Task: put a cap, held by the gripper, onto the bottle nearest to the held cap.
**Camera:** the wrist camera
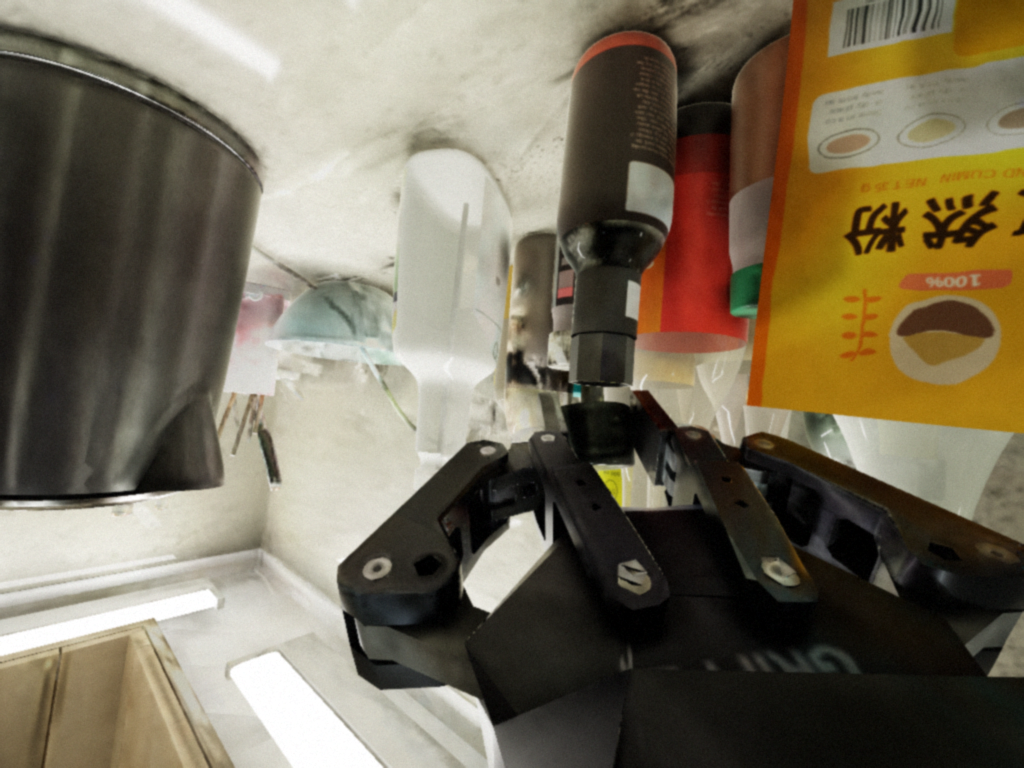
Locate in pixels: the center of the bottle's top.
(599,384)
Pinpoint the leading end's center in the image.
(589,410)
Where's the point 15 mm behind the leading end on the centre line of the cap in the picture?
(592,445)
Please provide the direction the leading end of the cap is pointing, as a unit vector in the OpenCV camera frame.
[-0.03, -0.96, 0.27]
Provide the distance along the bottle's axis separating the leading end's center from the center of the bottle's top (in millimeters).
12.5
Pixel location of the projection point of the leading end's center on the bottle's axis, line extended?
(598,411)
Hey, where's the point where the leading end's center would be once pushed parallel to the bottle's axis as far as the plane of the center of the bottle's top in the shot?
(591,380)
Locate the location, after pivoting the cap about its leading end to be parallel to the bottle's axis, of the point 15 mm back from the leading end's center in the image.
(587,445)
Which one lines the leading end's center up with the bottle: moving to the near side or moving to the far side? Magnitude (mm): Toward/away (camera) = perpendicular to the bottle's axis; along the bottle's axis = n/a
Can't tell exactly from this view: somewhere between 8.0 mm to the far side and 29.0 mm to the far side. A closer look or another angle would help.
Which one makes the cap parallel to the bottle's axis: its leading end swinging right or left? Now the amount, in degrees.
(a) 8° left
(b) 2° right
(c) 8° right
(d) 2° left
c
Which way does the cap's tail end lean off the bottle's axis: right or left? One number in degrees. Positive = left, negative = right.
-8
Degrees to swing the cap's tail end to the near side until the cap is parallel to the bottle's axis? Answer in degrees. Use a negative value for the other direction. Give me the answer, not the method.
-10
